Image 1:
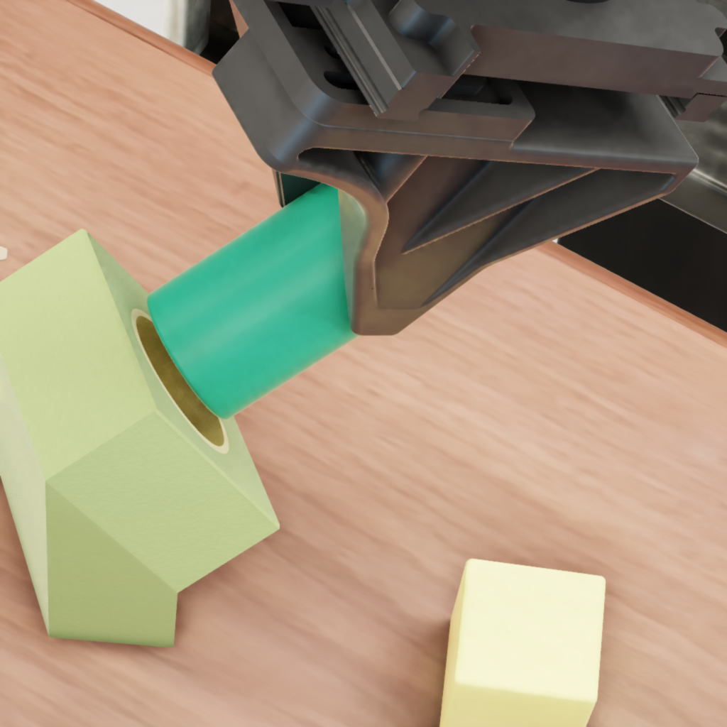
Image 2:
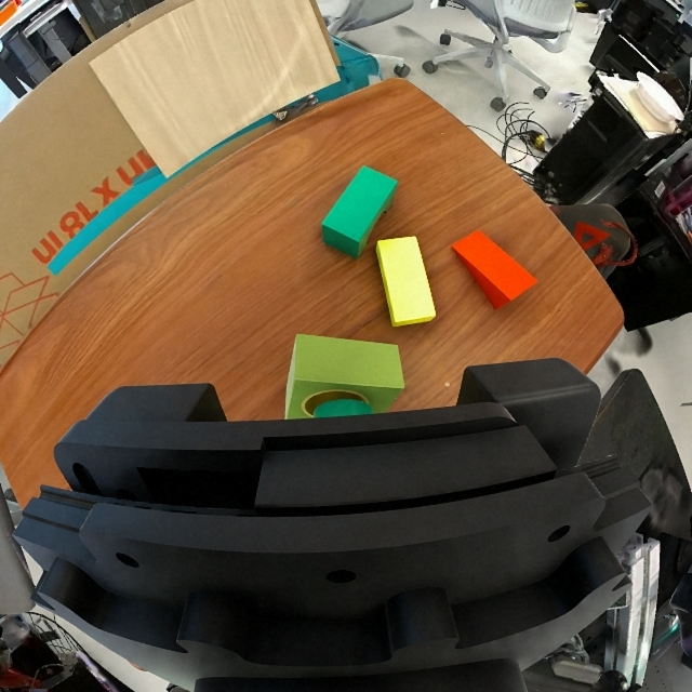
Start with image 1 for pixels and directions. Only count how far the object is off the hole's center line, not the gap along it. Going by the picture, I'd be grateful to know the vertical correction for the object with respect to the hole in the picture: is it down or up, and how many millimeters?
Down, 3.2 mm

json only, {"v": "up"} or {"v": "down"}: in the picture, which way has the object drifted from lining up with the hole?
{"v": "up"}

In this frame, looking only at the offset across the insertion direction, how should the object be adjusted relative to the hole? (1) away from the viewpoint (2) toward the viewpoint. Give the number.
2
